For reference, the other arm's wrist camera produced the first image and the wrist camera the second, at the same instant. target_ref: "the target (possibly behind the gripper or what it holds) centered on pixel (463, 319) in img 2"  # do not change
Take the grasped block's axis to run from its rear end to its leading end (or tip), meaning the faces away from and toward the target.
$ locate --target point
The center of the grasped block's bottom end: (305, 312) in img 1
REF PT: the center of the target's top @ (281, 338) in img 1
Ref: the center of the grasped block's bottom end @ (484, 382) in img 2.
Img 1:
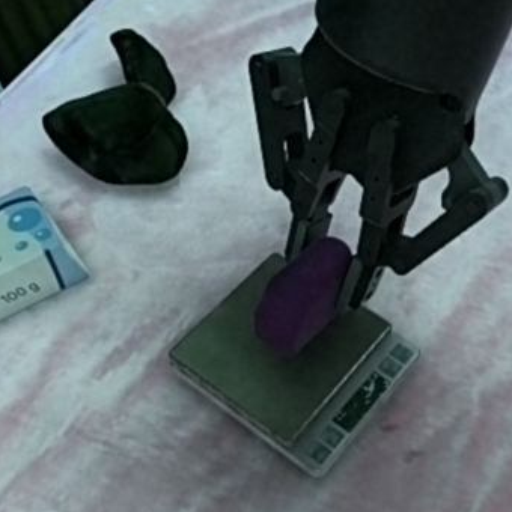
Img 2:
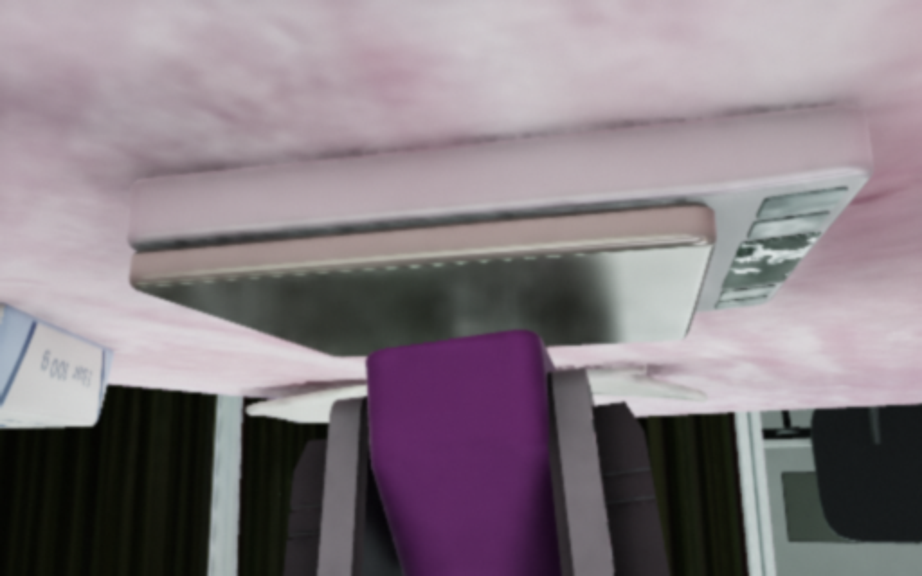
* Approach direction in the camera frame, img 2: [-0.02, -0.98, 0.21]
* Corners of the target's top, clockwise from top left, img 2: (111, 286), (725, 240), (687, 341), (333, 358)
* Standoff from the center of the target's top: 15 mm
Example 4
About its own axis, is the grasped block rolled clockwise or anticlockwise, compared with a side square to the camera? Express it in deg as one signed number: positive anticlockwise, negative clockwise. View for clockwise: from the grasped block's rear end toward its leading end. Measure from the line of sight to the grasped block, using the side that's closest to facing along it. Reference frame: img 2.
9
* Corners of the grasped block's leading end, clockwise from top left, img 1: (250, 332), (322, 268), (358, 294), (287, 361)
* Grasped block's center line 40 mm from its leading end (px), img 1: (311, 265)
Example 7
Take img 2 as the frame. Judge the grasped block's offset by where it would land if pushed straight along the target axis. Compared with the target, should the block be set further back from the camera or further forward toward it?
Further back
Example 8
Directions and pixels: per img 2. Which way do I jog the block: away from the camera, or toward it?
away
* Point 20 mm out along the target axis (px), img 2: (466, 416)
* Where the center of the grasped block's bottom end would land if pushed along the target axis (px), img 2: (482, 304)
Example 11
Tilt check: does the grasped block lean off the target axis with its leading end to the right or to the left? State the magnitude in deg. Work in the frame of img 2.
Left, 4 deg
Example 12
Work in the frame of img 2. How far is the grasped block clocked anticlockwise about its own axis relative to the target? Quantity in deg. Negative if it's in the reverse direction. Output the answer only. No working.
-1
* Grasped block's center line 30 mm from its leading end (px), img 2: (501, 552)
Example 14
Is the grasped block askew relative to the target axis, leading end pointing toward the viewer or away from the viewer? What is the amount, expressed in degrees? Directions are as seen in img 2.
Away, 7 deg
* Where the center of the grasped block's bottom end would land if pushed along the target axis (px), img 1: (307, 327)
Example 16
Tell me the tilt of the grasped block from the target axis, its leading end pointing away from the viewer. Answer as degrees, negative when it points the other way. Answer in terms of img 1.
-1
